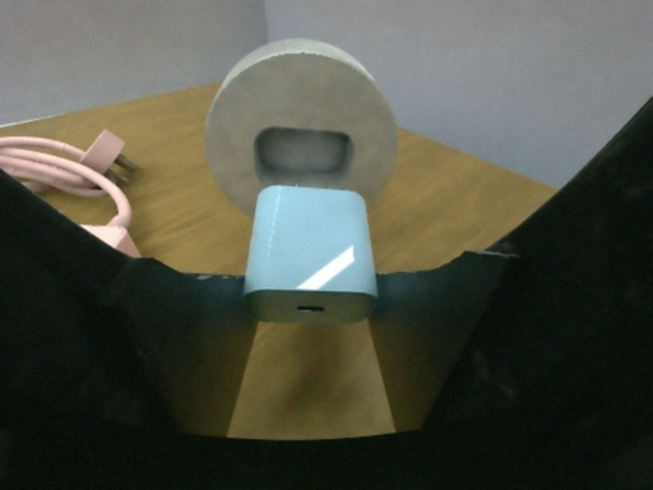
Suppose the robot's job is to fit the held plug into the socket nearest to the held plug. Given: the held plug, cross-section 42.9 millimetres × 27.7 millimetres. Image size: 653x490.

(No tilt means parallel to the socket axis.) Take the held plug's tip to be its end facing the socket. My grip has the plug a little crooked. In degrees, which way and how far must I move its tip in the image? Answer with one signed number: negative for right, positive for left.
4°

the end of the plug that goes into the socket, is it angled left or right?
right

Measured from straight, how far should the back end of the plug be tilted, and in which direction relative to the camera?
10°, toward the camera

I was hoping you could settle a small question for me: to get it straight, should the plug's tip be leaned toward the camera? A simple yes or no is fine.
No

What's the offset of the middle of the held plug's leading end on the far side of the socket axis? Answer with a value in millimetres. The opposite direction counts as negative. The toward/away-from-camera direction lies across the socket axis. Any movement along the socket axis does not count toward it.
0.6

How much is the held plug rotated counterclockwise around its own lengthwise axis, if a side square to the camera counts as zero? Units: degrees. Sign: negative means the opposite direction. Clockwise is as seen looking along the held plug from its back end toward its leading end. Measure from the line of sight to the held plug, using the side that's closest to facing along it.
-5

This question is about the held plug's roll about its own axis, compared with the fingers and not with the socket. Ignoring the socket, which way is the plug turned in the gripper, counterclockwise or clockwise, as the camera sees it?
It's turned clockwise in the gripper.

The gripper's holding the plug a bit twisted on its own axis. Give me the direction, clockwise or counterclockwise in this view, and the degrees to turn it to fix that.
Counterclockwise, 6°
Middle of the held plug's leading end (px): [311, 185]
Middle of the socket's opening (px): [304, 162]
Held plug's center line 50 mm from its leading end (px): [310, 286]
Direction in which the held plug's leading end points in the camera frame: [-0.03, -0.82, 0.57]
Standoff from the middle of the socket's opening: 19.6 mm
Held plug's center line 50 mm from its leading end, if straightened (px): [320, 271]
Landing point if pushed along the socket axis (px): [309, 162]
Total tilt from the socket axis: 11°
